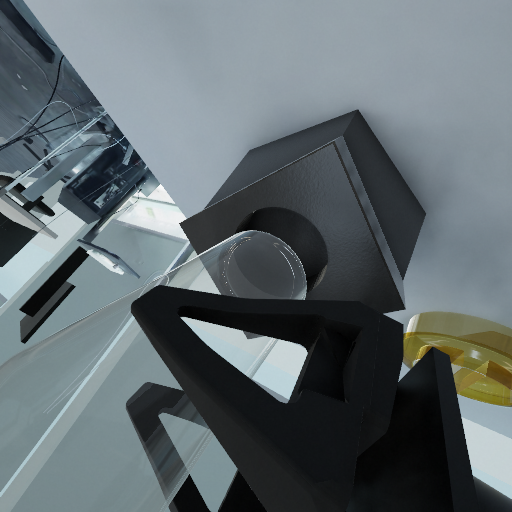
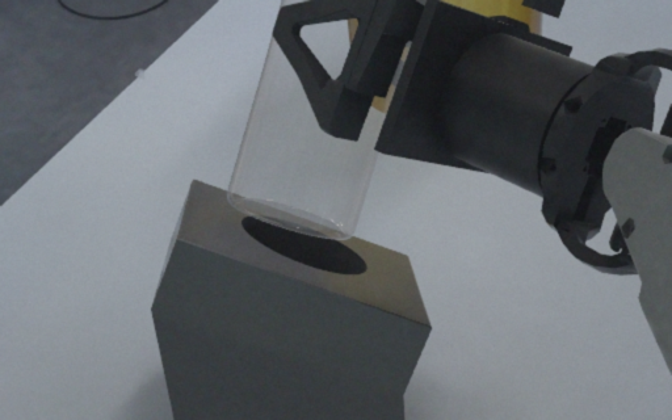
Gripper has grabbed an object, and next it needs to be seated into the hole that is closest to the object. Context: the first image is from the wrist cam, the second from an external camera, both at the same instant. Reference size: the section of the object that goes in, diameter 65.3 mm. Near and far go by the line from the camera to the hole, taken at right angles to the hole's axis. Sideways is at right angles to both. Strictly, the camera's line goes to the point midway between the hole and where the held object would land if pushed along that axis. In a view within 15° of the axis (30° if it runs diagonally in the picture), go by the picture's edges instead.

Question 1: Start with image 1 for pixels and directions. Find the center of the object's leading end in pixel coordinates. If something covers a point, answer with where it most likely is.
(261, 276)

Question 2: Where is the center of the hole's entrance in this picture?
(277, 255)

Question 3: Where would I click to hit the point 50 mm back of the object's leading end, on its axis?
(218, 315)

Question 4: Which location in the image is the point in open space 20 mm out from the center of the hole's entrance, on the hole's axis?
(267, 268)

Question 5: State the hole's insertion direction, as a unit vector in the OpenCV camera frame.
[0.37, -0.42, 0.83]

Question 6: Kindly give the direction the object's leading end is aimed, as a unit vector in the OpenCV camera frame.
[0.47, -0.35, 0.81]

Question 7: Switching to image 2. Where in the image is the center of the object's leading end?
(289, 218)

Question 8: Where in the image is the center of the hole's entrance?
(304, 244)

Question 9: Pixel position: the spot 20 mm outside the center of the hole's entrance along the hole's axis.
(319, 207)

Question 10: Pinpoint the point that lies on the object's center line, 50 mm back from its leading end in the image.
(318, 120)

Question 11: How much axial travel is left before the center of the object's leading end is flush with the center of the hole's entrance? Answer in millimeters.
11.3 mm

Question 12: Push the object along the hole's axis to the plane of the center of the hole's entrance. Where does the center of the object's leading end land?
(281, 239)

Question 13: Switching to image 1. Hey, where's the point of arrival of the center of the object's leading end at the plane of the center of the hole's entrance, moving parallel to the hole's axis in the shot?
(266, 268)

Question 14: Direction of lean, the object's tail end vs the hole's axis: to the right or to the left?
Left

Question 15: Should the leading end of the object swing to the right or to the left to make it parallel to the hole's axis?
Left

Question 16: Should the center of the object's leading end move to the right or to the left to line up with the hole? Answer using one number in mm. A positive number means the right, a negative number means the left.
+0.5

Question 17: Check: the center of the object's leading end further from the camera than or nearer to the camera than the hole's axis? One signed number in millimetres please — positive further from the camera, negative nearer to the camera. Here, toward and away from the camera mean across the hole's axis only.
+14.0

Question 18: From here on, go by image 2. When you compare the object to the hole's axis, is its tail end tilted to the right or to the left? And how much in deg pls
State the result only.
Left, 5 deg

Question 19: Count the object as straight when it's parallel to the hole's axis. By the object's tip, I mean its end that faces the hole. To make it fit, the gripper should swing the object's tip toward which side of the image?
Left
